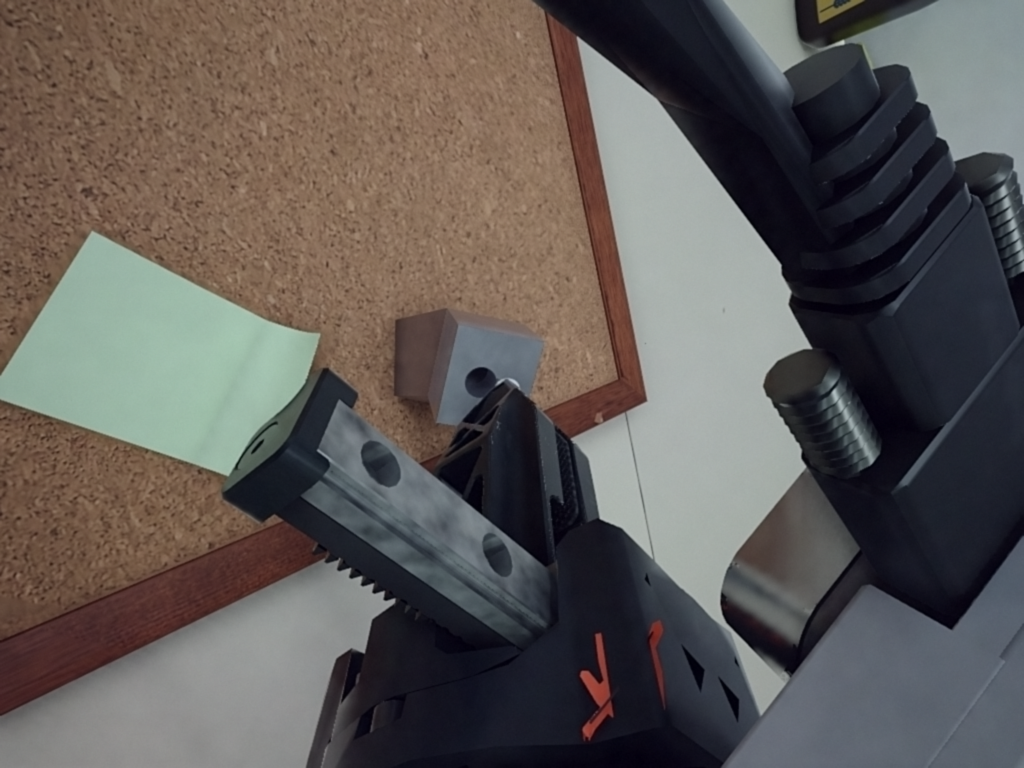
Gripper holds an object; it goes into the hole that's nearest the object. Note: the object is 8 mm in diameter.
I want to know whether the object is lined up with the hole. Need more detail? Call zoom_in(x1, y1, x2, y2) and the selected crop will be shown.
zoom_in(440, 330, 540, 430)
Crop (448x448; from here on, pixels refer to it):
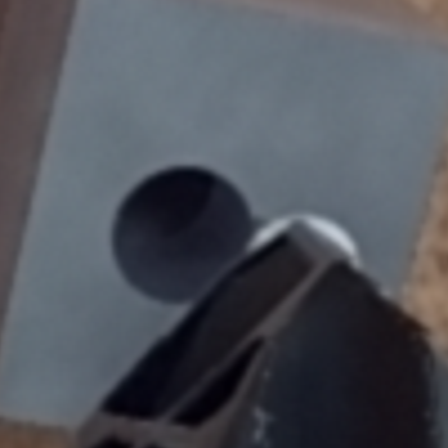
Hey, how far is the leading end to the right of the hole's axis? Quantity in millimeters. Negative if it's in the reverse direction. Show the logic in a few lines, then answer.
Leading end at (254, 215), hole at (182, 235)
Gap along the axis ≈ 0.0 mm
Pushed straight in, it lands at (254, 215)
Its miss has a component of 71.8 px to the right
Scale that way ≈ 14.26 px/mm
Offset = 71.8 / 14.26 = 5.0 mm
Answer: 5.0
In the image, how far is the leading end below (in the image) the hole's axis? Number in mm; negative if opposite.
-1.1
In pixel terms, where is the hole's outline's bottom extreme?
(183, 304)
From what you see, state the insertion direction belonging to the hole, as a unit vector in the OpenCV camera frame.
[-0.23, -0.30, 0.93]
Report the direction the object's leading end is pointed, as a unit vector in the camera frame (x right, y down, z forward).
[-0.27, -0.34, 0.90]
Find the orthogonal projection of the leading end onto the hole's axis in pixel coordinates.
(182, 235)
